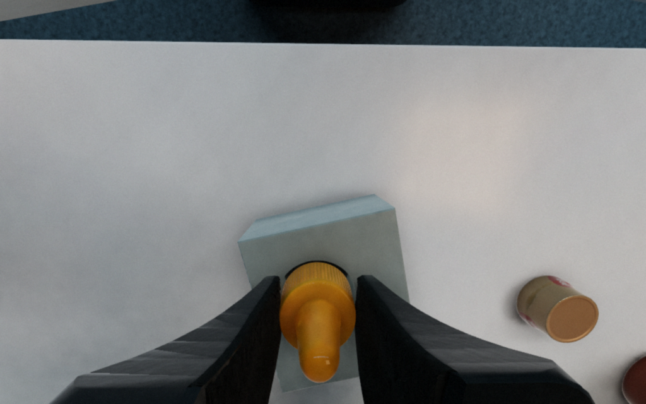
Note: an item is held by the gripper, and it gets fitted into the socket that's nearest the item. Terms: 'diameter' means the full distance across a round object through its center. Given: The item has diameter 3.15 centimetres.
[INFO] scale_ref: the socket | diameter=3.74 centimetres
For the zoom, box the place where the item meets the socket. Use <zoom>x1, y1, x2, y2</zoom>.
<zoom>200, 174, 430, 404</zoom>
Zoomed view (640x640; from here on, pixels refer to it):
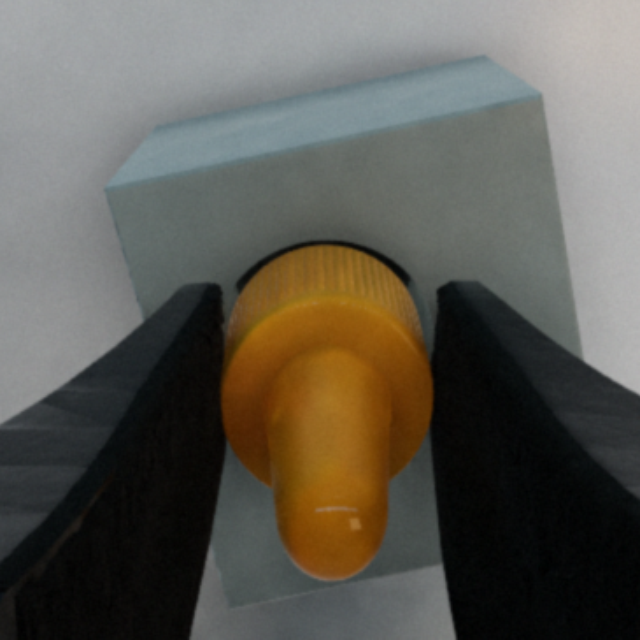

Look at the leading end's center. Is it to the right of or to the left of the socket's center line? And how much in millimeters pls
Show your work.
Leading end at (324, 336), socket at (325, 342)
Gap along the axis ≈ 4.2 mm
Pushed straight in, it lands at (324, 323)
Its miss has a component of 0.5 px left
Scale that way ≈ 5.85 px/mm
Offset = 0.5 / 5.85 = 0.1 mm
=> left, 0.1 mm

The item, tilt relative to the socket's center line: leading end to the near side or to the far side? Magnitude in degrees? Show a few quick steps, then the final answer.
Leading end at (324, 336)
30 mm back along its center line: (329, 449)
If it were straight, that would be at (328, 475)
The difference has a component of 24.6 px to the near side
At about 7.18 px/mm, that's 24.6 / 7.18 = 3.4 mm
Its tail end leans asin(3.4 / 30) = 7° that way, so its leading end points to the far side
=> far side, 7 degrees

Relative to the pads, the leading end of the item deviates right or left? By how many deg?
0 degrees

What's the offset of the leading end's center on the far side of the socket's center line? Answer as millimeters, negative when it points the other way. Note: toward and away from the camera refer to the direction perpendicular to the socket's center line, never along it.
-3.6

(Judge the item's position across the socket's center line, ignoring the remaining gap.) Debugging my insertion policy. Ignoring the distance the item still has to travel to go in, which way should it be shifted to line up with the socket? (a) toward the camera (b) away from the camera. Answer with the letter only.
b

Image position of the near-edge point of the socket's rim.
(322, 240)

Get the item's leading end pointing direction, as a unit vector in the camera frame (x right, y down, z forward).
[-0.04, -0.08, 1.00]

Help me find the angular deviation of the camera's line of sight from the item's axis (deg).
25 degrees
